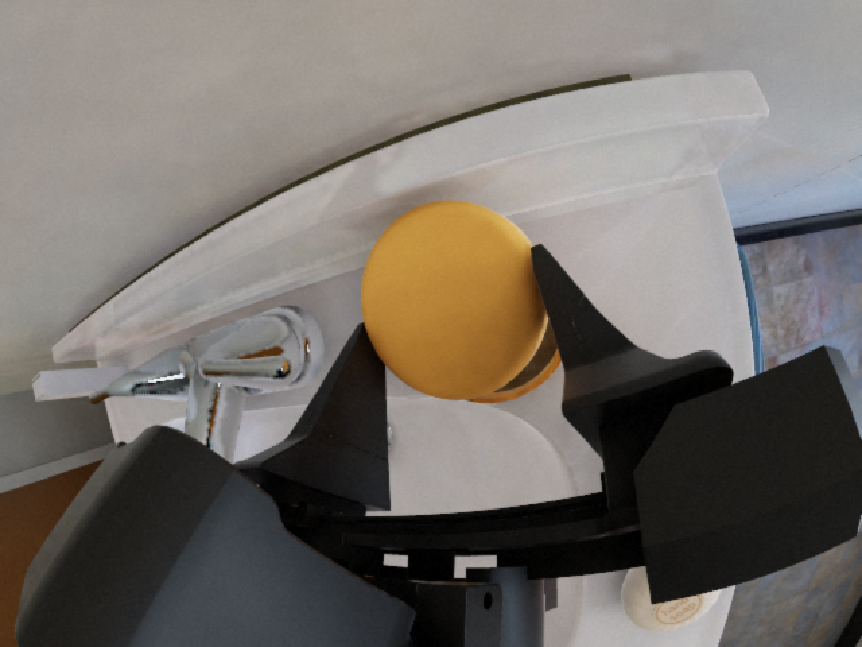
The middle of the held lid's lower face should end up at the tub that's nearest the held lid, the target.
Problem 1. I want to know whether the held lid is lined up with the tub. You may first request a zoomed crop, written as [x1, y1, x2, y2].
[240, 90, 640, 490]
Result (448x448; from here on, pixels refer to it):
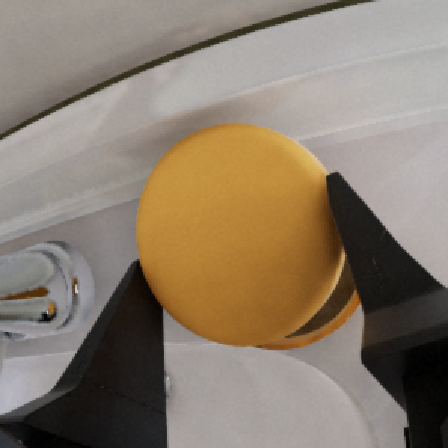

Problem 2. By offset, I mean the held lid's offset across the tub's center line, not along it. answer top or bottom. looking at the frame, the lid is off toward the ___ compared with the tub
top

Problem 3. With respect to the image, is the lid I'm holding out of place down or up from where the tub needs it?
up

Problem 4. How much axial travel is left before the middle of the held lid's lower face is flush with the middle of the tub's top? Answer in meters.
Hard to tell when looking along the axis: probably 0.0000 to 0.0130 m. A side view would settle it.

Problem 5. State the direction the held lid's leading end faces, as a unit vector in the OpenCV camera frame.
[0.46, -0.14, 0.88]

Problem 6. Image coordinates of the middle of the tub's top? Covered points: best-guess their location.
[272, 257]

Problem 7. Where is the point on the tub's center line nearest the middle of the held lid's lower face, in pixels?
[269, 258]

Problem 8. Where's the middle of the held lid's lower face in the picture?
[240, 234]

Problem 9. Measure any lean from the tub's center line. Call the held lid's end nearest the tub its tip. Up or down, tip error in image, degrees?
Up 4°

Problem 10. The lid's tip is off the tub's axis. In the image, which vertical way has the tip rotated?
Up

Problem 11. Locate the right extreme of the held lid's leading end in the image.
[347, 237]

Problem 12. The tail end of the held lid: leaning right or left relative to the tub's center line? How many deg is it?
9° left
